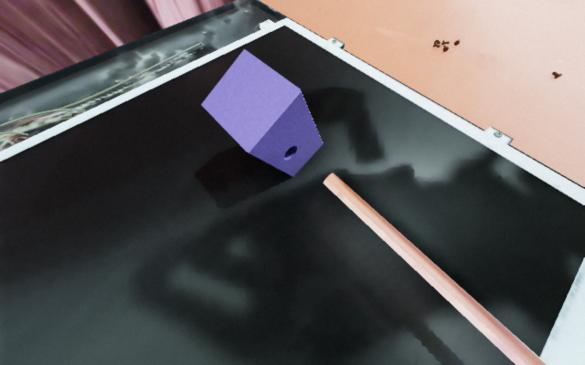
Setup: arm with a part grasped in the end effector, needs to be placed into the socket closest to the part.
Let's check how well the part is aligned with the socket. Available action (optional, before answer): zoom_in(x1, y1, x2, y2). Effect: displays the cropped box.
zoom_in(270, 120, 380, 230)
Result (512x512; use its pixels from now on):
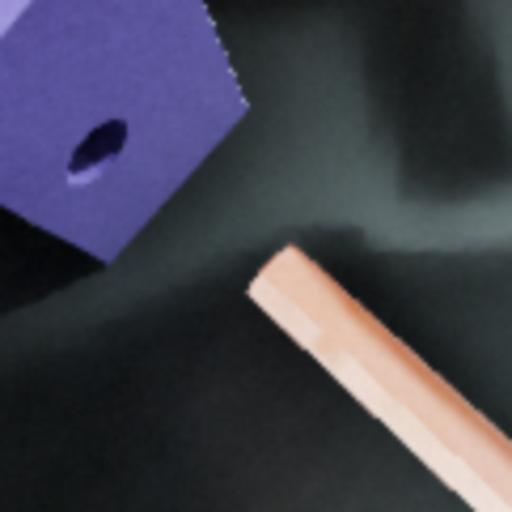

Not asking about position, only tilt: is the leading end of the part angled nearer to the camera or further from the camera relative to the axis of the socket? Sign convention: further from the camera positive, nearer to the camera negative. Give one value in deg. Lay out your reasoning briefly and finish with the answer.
If it were straight, the part would be seen about 79° from end-on
It's seen about 78° from end-on
Its tail end leans 79 - 78 = 1° nearer to the camera, so its leading end points further from the camera
So: 1

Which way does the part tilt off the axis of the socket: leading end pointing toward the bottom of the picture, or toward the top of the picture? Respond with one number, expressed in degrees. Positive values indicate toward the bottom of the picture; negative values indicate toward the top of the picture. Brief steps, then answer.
Leading end at (270, 269)
10 mm back along its center line: (353, 346)
If it were straight, that would be at (355, 345)
The difference has a component of 2.0 px toward the bottom of the picture
At about 11.67 px/mm, that's 2.0 / 11.67 = 0.2 mm
Its tail end leans asin(0.2 / 10) = 1° that way, so its leading end points toward the top of the picture
So: -1

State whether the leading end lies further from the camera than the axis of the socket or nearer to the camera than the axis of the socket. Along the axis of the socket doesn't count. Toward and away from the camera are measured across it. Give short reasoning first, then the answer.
Leading end at (270, 269), socket at (97, 153)
Gap along the axis ≈ 19.3 mm
Pushed straight in, it lands at (126, 139)
Its miss has a component of 12.9 px further from the camera
Scale that way ≈ 4.41 px/mm
Offset = 12.9 / 4.41 = 2.9 mm
So: further

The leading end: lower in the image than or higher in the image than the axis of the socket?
higher

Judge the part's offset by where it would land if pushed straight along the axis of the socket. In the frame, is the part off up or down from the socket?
up
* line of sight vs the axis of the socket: 64°
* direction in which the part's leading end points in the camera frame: [-0.66, -0.68, 0.34]
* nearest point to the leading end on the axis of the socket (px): (243, 288)
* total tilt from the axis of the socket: 2°
